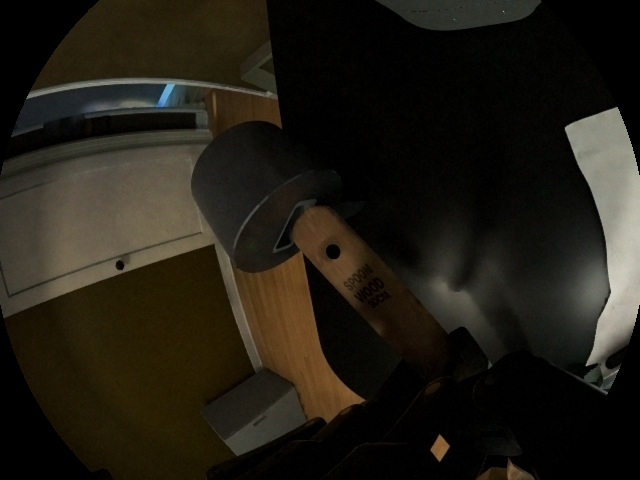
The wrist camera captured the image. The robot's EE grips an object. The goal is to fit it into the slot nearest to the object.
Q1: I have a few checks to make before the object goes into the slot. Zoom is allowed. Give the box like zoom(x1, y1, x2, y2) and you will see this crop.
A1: zoom(210, 100, 480, 370)
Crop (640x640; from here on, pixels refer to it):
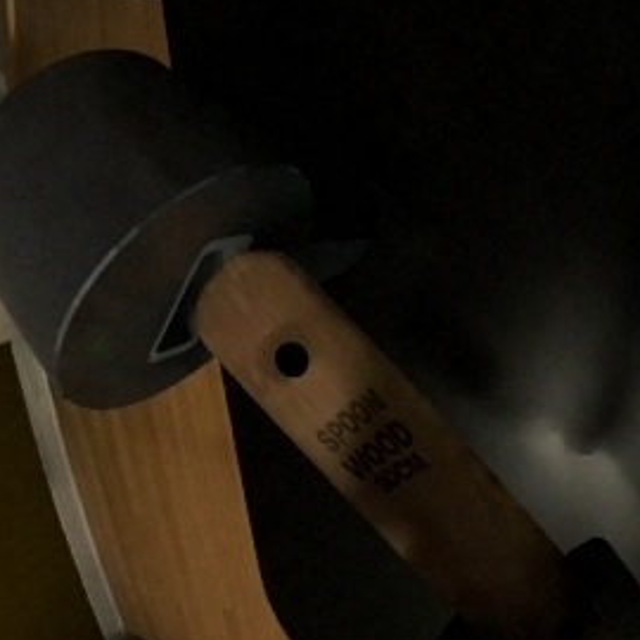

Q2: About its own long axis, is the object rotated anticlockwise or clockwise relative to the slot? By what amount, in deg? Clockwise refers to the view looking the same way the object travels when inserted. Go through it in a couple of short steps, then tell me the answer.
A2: Across its leading end, its midline runs from [198, 299] to [242, 245]
Matched to the slot, that would run from [204, 298] to [237, 246]
So it's rolled about 16° clockwise
Final answer: clockwise, 16°

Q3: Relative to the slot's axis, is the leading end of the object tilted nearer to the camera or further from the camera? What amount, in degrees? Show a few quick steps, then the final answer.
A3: If it were straight, the object would be seen about 64° from end-on
It's seen about 70° from end-on
Its back end leans 70 - 64 = 6° further from the camera, so its leading end points nearer to the camera
Final answer: nearer, 6°

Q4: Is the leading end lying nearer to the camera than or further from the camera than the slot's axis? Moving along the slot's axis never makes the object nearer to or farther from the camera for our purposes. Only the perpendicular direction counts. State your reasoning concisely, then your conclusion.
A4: Leading end at [219, 273], slot at [198, 301]
Gap along the axis ≈ 0.7 mm
Pushed straight in, it lands at [217, 270]
Its miss has a component of 9.3 px nearer to the camera
Scale that way ≈ 2.3 px/mm
Offset = 9.3 / 2.3 = 4.0 mm
Final answer: nearer
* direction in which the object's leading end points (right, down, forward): [-0.66, -0.72, 0.21]
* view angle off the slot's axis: 65°
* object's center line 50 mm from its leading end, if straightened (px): [418, 479]
